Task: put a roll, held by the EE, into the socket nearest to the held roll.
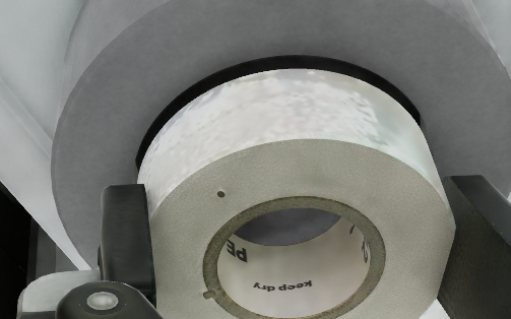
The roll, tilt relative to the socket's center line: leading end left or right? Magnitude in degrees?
left, 0.3°
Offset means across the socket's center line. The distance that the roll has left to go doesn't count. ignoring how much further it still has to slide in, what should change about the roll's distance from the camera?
make it farther
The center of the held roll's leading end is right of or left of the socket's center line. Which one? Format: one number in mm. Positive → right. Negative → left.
0.0
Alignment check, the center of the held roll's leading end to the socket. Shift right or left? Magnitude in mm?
0.0 mm
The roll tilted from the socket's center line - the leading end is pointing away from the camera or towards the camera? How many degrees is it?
away, 1.0°
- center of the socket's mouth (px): (280, 183)
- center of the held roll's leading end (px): (281, 193)
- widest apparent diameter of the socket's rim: 302 px
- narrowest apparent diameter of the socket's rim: 229 px
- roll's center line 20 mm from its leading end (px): (293, 266)
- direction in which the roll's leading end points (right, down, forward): [0.03, -0.67, 0.75]
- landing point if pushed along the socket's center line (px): (277, 166)
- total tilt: 1.0°
